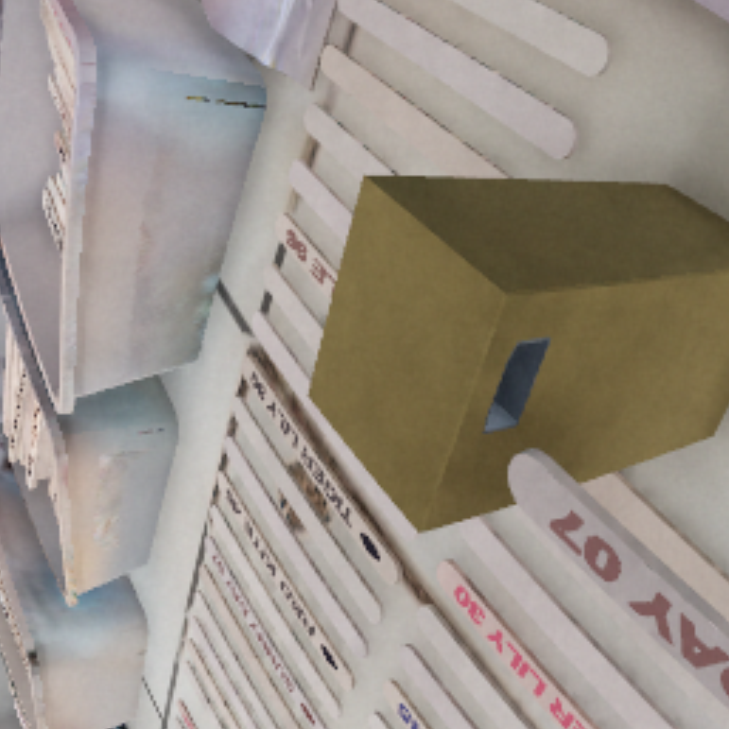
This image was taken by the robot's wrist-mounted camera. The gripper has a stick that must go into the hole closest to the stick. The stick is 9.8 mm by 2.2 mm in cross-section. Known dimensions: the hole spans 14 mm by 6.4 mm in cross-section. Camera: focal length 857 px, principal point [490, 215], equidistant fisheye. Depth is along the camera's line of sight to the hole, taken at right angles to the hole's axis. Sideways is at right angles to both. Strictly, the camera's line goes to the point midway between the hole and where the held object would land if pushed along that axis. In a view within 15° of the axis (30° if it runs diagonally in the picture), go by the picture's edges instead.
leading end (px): [513, 462]
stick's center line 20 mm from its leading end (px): [620, 566]
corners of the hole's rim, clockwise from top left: [514, 345], [549, 340], [516, 423], [482, 431]
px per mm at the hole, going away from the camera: 4.1
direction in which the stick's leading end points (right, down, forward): [-0.62, -0.48, 0.62]
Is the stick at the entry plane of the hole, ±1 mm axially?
no
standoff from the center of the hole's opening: 7.2 mm
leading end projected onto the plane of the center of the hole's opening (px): [481, 429]
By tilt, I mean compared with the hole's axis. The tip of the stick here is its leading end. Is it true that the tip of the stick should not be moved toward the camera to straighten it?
Yes
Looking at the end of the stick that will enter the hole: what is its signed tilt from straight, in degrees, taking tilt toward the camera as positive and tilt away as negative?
3°
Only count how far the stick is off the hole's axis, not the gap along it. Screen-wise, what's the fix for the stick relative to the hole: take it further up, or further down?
Take it further up on the screen.
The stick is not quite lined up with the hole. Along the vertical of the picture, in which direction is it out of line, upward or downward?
Downward
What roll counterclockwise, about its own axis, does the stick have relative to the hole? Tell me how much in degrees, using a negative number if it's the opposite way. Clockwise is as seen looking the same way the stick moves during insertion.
12
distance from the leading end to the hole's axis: 7.5 mm
